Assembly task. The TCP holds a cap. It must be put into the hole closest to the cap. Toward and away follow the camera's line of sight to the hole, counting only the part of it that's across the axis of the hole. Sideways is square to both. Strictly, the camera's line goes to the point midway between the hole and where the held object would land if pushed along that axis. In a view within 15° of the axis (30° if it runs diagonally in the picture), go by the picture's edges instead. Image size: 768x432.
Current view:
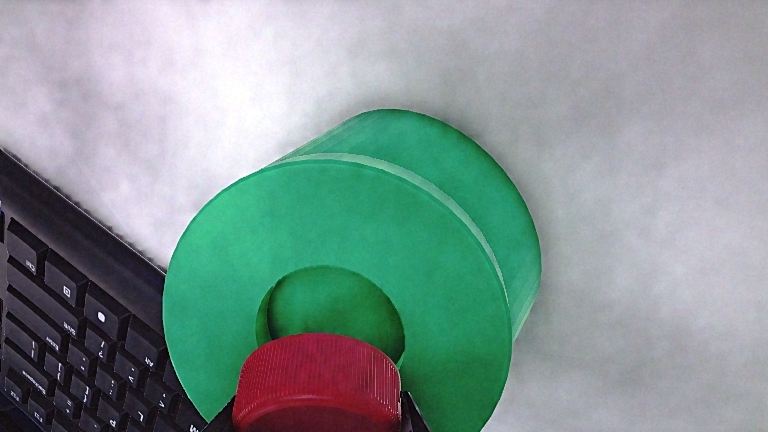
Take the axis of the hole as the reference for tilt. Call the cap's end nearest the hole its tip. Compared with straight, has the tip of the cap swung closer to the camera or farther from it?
closer
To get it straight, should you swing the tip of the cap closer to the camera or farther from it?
farther
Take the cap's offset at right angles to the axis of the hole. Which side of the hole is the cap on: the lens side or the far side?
the far side
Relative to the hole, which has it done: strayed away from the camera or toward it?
away
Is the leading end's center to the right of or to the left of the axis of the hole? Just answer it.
Right
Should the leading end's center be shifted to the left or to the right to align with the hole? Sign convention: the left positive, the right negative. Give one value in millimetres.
3
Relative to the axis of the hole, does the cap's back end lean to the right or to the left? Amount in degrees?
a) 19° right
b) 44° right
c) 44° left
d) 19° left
a
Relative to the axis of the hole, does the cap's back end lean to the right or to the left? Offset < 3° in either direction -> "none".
Right
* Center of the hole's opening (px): x=328, y=338
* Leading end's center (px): x=320, y=383
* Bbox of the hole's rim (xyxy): [255, 265, 404, 406]
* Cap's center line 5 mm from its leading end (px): x=318, y=406
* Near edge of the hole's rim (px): x=360, y=274
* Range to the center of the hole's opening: 12.3 cm
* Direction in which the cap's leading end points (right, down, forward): [-0.01, -0.64, 0.77]
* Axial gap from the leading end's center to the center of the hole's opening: 14 mm
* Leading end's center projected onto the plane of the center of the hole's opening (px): x=338, y=347
